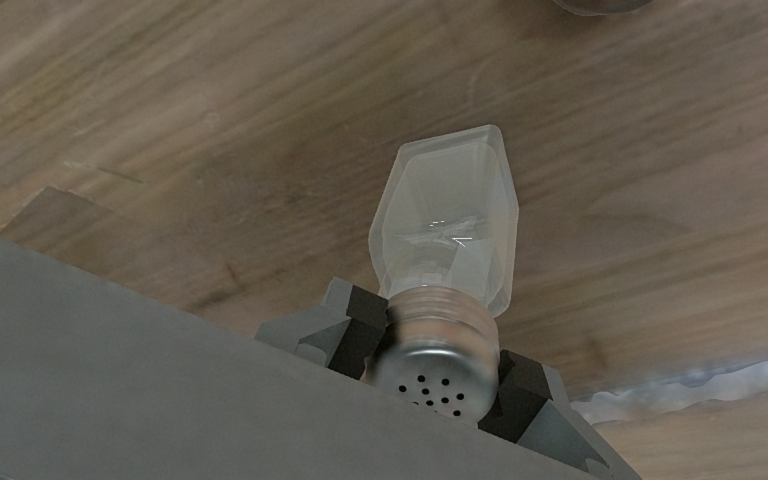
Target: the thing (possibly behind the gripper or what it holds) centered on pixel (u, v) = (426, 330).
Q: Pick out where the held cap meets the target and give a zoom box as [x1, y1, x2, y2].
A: [310, 220, 540, 450]
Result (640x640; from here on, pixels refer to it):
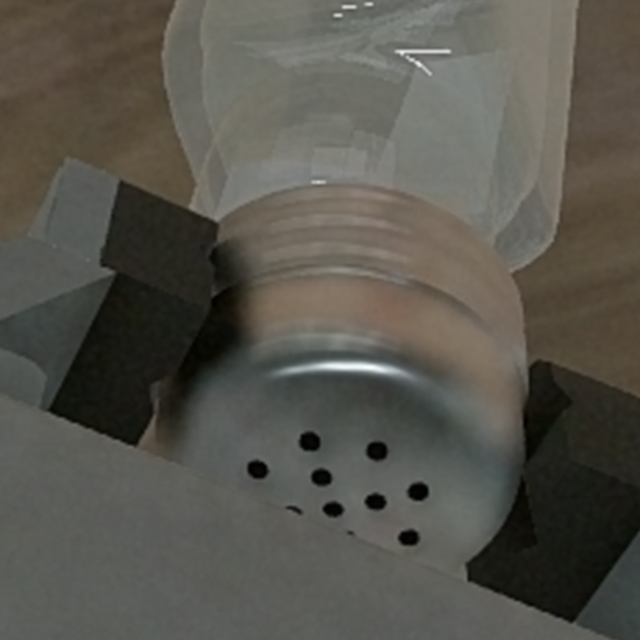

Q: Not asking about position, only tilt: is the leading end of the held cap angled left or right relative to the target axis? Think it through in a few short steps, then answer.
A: Leading end at (344, 326)
20 mm back along its center line: (335, 486)
If it were straight, that would be at (313, 483)
The difference has a component of 21.5 px right
At about 12.22 px/mm, that's 21.5 / 12.22 = 1.8 mm
Its back end leans asin(1.8 / 20) = 5° that way, so its leading end points left
=> Left

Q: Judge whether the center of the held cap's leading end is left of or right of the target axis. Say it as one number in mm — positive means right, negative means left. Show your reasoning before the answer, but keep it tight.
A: Leading end at (344, 326), target at (324, 307)
Gap along the axis ≈ 2.0 mm
Pushed straight on, it lands at (347, 312)
Its miss has a component of 23.5 px right
Scale that way ≈ 10.72 px/mm
Offset = 23.5 / 10.72 = 2.2 mm
=> 2.2

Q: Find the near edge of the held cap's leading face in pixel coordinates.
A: (374, 185)

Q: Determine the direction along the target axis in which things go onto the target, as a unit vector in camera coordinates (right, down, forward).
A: [0.20, -0.51, 0.84]

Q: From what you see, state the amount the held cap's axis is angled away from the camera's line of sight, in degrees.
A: 41°

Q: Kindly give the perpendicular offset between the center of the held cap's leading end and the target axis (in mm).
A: 2.2 mm
